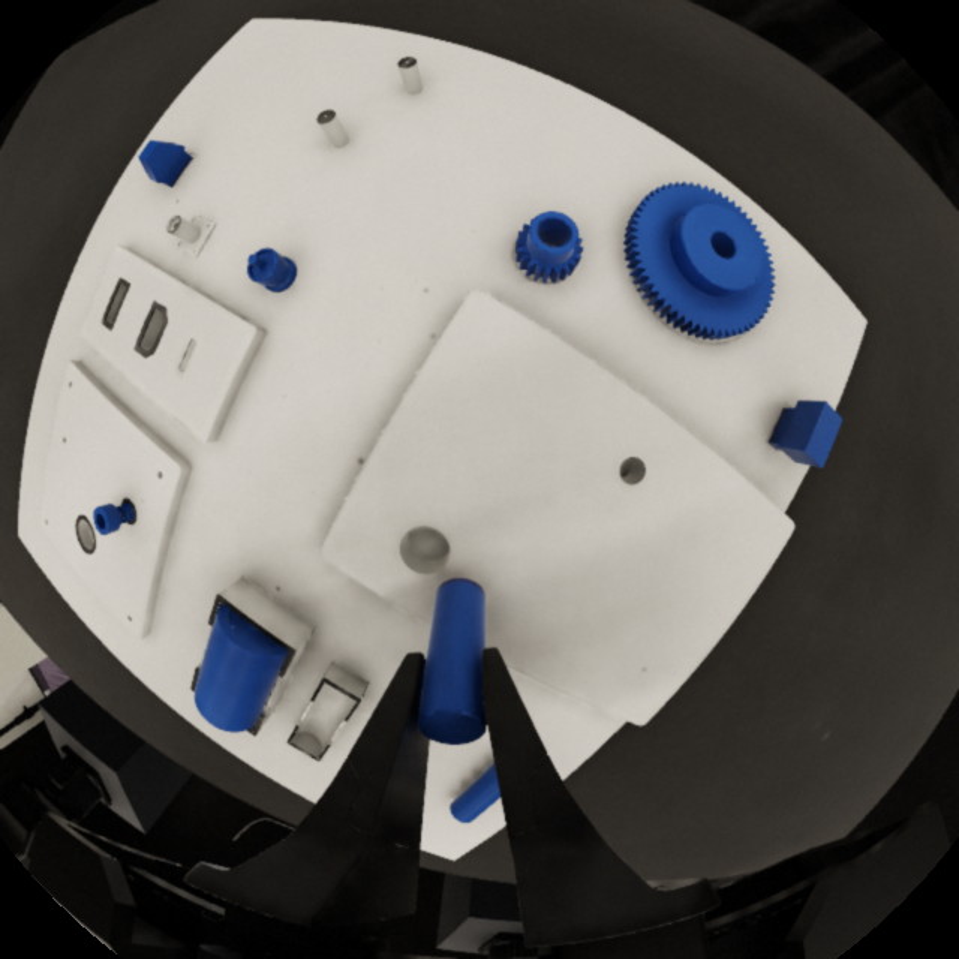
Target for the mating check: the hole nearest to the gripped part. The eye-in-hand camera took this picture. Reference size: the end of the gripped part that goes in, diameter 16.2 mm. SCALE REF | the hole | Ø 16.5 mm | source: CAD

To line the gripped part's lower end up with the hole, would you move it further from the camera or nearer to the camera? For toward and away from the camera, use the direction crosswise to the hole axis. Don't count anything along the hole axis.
nearer
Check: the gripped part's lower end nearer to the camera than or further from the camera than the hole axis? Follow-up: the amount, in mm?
9 mm further
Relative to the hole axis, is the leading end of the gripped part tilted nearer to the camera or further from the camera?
nearer
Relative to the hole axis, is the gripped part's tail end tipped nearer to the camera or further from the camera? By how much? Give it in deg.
14° further
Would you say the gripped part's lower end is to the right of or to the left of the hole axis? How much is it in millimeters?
16 mm right
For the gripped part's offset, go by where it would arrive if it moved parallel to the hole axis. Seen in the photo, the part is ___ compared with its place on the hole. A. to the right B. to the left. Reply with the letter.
A
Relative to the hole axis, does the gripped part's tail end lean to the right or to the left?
right
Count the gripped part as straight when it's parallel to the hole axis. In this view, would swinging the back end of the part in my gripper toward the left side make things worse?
No
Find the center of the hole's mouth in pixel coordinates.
(424, 550)
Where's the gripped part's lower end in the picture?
(460, 596)
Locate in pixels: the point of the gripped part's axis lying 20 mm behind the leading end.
(457, 640)
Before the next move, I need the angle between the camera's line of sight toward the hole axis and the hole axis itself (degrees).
21
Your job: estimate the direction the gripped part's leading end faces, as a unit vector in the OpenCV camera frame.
[0.01, -0.40, 0.91]
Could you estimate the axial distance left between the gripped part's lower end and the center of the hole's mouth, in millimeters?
7
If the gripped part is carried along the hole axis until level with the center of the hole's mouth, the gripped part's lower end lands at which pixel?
(462, 587)
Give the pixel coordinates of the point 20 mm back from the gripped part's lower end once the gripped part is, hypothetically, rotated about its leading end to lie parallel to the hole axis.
(454, 626)
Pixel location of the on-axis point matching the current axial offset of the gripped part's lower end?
(420, 557)
